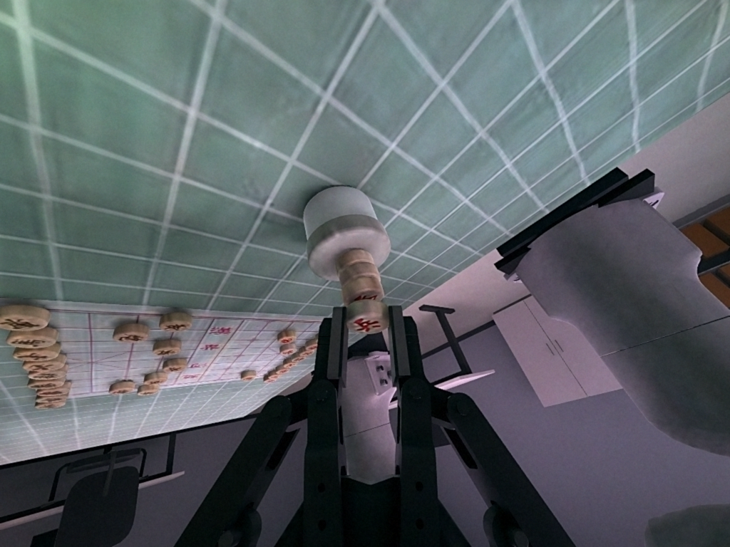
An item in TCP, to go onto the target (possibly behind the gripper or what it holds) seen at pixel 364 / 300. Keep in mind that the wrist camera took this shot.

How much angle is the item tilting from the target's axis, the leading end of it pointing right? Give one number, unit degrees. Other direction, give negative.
14
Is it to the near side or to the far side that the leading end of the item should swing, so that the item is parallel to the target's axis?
near side
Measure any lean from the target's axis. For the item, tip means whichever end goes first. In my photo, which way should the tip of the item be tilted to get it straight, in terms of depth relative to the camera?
Toward the camera
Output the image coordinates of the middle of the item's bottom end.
[367, 309]
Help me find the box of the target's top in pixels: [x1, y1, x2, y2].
[344, 290, 384, 310]
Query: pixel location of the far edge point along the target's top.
[367, 308]
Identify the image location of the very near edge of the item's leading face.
[364, 298]
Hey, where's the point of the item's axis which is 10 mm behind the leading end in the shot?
[367, 325]
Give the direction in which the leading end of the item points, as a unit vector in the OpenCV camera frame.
[-0.01, -0.80, 0.60]
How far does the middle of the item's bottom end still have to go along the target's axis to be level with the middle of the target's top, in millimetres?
7 mm
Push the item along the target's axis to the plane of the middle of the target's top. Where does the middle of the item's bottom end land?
[364, 299]
